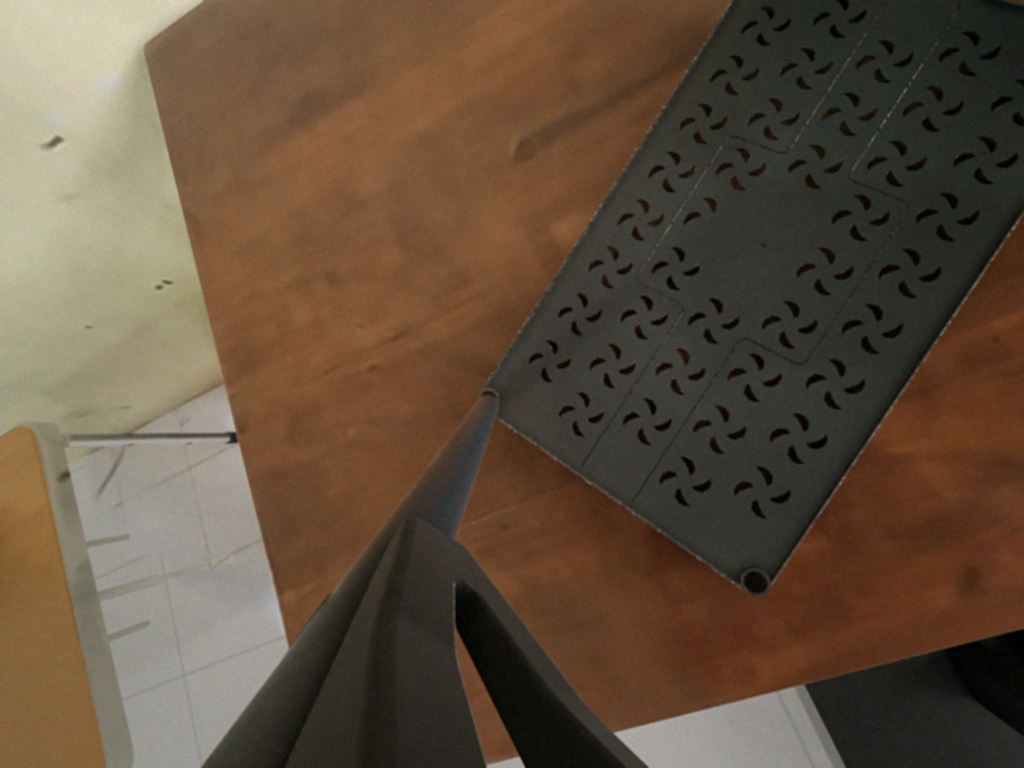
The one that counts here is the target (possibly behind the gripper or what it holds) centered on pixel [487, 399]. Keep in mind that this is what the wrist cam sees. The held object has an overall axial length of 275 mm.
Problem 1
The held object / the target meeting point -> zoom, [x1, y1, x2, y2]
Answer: [430, 360, 530, 460]
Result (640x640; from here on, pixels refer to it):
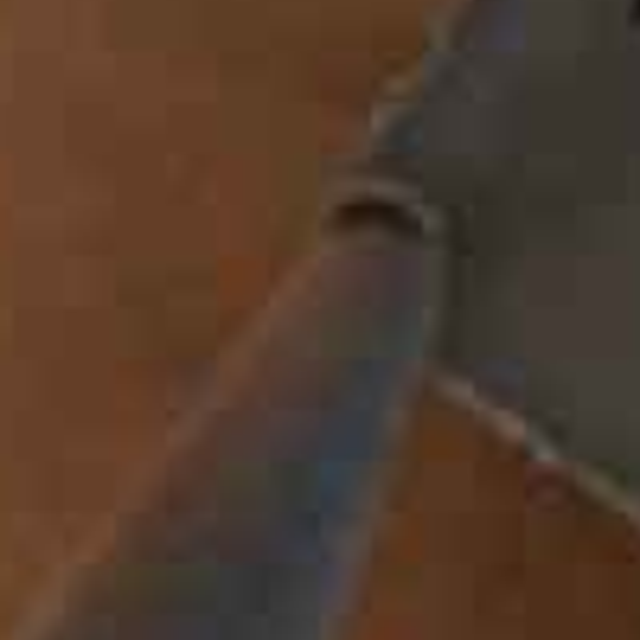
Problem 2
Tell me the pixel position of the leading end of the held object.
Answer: (377,279)
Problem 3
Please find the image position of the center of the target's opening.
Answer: (368,251)
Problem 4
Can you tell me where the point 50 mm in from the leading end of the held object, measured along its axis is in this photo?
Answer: (338,354)
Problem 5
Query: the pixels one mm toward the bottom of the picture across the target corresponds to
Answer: 8.7
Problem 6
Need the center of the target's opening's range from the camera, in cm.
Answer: 31.4 cm
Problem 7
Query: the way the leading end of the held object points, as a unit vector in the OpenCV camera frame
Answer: [0.02, -0.09, 1.00]
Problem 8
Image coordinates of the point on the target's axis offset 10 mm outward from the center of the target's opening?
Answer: (340,242)
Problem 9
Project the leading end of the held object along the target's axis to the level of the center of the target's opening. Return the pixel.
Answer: (398,285)
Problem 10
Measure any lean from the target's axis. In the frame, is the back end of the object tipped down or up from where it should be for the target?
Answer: down
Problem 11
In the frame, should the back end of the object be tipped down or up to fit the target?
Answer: up
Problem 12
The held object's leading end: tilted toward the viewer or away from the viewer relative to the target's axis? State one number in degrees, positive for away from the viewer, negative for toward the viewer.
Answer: 17
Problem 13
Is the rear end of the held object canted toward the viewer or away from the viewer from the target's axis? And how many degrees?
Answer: toward, 17°
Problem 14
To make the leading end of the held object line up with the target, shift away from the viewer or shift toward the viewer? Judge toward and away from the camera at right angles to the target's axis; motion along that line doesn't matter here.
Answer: away
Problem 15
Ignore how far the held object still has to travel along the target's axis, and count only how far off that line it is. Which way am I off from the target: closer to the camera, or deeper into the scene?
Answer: Closer to the camera.
